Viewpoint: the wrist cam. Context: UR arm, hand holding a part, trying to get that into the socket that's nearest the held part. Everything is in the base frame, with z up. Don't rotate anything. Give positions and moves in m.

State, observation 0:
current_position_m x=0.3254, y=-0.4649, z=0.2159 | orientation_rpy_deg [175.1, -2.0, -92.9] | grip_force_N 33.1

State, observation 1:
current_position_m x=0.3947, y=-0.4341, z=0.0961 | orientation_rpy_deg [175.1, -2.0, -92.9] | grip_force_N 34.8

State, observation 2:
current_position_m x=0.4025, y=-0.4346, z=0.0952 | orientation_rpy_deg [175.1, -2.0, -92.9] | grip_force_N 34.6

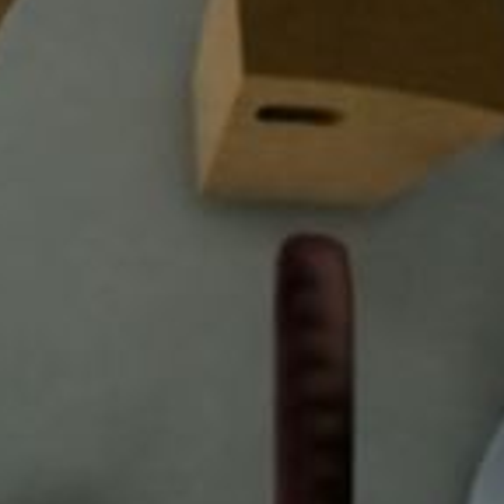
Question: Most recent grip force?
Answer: 34.6 N

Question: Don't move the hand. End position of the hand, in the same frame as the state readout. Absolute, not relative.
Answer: x=0.4025, y=-0.4346, z=0.0952
